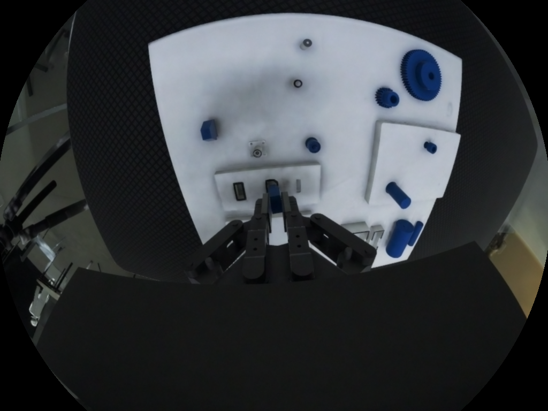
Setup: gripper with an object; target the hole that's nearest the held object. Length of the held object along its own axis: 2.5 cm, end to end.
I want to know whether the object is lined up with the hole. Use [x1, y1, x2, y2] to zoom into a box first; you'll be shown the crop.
[230, 150, 330, 250]
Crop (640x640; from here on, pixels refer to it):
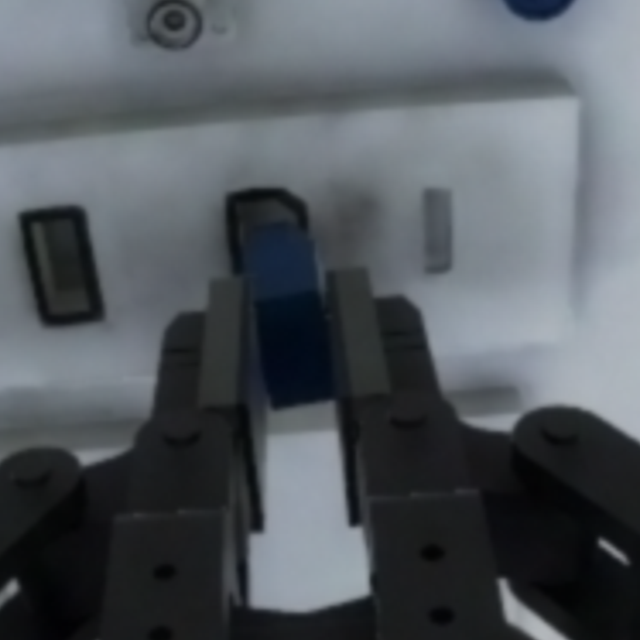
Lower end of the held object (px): (289, 266)
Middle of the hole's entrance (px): (270, 247)
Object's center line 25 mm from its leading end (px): (294, 352)
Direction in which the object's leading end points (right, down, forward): [-0.03, -0.58, 0.81]
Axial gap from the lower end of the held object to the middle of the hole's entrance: 6 mm
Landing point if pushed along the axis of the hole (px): (287, 248)
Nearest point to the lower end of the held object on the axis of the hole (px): (271, 265)
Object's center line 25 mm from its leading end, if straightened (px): (296, 350)
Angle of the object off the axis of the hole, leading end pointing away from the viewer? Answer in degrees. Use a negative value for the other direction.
-1
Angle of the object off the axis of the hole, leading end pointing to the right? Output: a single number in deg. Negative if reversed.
1
